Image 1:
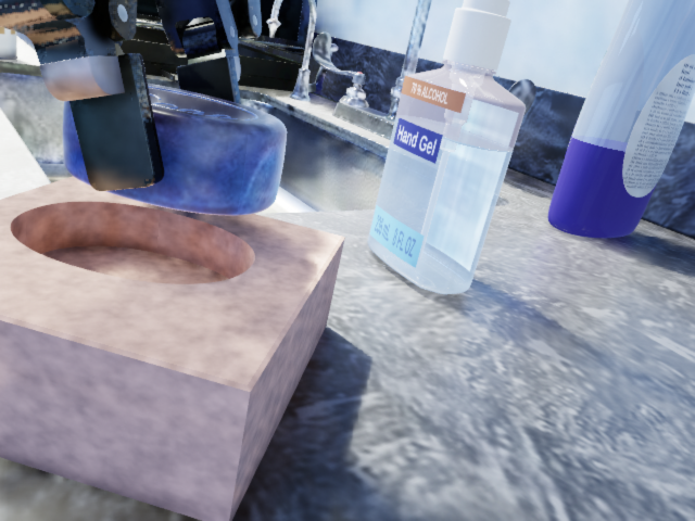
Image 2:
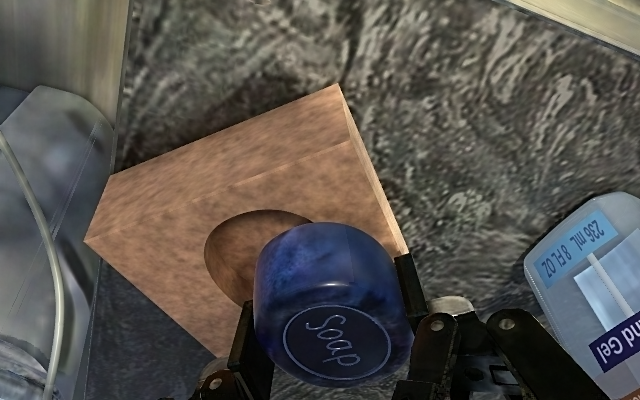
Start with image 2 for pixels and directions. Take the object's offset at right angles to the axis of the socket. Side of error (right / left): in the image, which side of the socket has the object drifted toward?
Right

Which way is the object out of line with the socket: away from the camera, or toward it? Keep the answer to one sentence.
It is out of line toward the camera.

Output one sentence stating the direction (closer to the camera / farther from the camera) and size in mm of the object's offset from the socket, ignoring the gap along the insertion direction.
The object is 8.0 mm closer to the camera.
